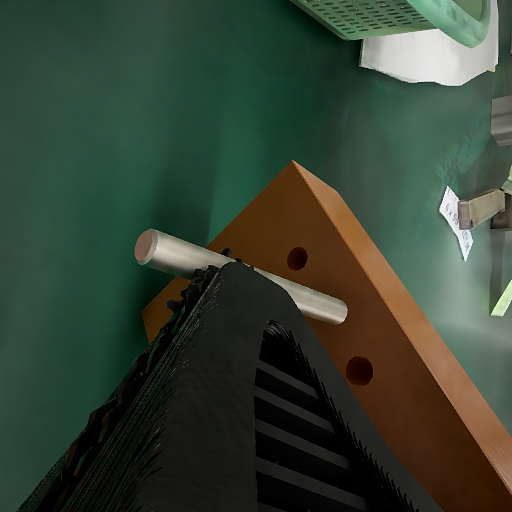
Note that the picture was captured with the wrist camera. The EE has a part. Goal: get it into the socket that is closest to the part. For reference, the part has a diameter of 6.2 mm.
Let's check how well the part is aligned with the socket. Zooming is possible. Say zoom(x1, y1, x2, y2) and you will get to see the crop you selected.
zoom(240, 180, 470, 410)
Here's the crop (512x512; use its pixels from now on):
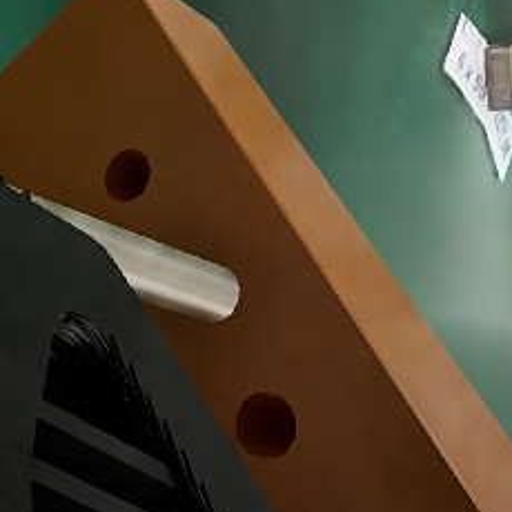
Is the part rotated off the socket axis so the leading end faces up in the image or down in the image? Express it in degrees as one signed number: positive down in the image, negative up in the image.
1.0
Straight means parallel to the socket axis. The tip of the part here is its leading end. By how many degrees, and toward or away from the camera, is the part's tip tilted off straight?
3.8 degrees, toward the camera.
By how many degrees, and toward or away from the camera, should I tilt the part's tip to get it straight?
3.8 degrees, away from the camera.
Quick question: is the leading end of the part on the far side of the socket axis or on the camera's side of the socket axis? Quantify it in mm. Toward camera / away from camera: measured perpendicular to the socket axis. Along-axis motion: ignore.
camera's side, 0.5 mm
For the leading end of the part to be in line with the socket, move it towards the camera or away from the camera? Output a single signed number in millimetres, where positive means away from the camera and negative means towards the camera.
0.5
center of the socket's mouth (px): [265, 425]
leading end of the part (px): [218, 295]
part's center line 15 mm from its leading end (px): [132, 265]
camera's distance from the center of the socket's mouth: 12.5 cm
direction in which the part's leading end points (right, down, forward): [0.69, 0.28, 0.67]
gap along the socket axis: 17.0 mm
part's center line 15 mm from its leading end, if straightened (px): [139, 269]
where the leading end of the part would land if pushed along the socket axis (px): [289, 318]
